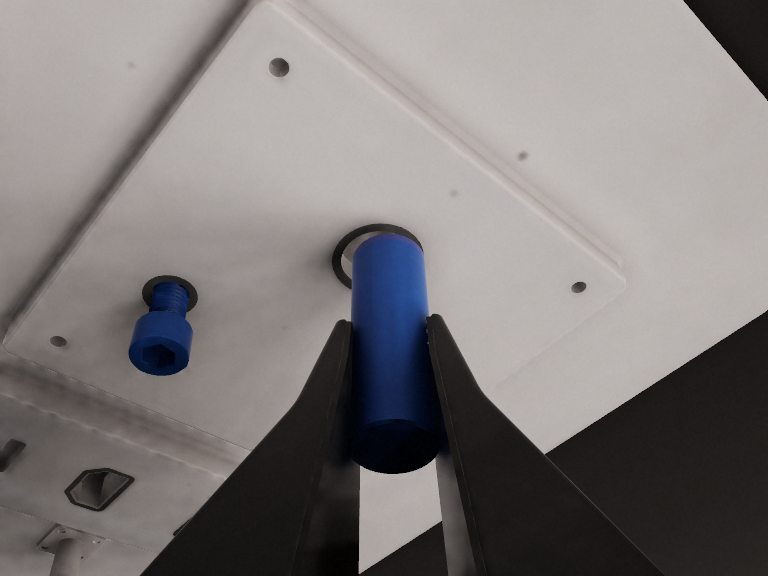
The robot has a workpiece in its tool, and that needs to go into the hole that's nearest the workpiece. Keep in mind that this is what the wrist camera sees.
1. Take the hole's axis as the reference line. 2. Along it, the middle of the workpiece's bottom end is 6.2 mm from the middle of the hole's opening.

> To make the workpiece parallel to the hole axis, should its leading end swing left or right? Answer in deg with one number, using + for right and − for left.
-4
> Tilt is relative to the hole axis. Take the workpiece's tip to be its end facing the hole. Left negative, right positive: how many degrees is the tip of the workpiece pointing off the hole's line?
4°
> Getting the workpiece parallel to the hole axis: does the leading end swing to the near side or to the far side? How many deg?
Far side, 1 deg
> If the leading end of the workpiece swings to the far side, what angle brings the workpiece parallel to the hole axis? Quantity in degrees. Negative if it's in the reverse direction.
1
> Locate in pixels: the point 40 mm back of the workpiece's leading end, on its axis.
(392, 406)
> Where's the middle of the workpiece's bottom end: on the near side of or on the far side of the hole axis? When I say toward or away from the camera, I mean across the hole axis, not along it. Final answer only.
Near side
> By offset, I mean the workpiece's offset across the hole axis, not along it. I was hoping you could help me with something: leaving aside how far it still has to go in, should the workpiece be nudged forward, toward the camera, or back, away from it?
back
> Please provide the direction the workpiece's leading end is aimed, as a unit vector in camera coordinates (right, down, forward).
[-0.01, -0.68, 0.73]
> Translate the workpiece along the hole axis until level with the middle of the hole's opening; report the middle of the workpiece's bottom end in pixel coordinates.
(385, 243)
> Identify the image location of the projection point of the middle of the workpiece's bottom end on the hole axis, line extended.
(380, 278)
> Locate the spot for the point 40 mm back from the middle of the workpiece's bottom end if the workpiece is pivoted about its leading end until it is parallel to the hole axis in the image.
(408, 402)
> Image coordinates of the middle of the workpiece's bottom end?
(388, 260)
